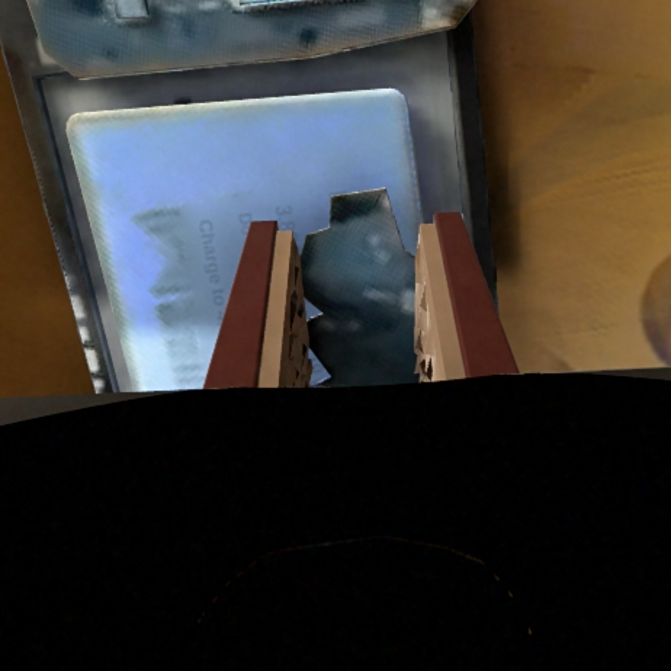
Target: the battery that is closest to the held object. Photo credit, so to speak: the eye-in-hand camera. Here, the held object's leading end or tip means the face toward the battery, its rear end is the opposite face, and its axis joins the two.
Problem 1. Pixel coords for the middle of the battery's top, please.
(275, 326)

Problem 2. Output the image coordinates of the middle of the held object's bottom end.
(369, 354)

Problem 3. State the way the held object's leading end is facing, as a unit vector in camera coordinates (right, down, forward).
[-0.03, -0.15, 0.99]

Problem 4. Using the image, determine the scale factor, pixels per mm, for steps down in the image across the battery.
5.7

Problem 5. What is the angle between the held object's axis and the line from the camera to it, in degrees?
8.4°

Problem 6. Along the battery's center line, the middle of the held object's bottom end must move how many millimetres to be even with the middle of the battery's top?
13 mm

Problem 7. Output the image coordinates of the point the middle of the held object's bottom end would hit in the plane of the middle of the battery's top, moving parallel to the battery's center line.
(368, 333)

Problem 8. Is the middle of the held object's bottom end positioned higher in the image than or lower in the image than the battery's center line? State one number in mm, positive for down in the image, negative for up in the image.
1

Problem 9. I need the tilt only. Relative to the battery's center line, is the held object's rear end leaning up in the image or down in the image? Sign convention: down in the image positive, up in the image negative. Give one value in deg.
-7.6
